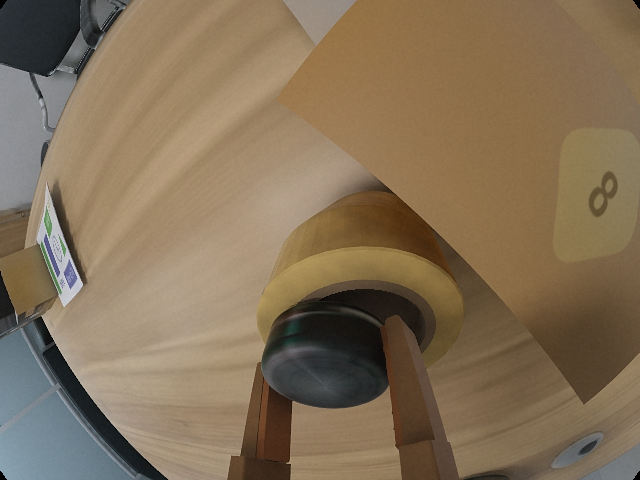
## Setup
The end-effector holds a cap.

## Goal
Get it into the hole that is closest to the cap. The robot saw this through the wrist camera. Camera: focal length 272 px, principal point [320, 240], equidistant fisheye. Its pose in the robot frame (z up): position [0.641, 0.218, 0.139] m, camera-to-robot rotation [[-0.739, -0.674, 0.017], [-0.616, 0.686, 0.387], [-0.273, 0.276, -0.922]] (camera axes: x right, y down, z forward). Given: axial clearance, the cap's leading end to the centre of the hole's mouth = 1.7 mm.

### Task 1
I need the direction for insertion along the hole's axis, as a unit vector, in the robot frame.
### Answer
[0.29, -0.07, -0.95]

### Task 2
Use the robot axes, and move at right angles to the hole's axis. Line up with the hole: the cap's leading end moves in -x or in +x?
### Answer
-x

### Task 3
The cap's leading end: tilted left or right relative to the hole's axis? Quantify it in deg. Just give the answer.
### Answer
Right, 1°

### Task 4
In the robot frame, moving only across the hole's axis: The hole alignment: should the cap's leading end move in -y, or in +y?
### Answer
-y

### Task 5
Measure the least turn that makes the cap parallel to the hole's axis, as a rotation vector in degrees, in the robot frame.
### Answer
[0, -1, 0]

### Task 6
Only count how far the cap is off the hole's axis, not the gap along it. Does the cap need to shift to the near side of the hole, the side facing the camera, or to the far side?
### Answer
near

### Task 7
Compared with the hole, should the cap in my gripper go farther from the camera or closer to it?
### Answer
It should go closer to the camera.
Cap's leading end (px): [330, 343]
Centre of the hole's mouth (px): [361, 337]
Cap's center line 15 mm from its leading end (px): [325, 381]
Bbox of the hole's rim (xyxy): [296, 289, 425, 371]
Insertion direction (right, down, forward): [0.09, -0.51, 0.86]
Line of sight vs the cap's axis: 52°
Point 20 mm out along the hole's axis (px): [361, 389]
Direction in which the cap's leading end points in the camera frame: [0.11, -0.50, 0.86]
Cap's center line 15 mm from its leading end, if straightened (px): [326, 381]
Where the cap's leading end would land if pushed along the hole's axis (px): [330, 340]
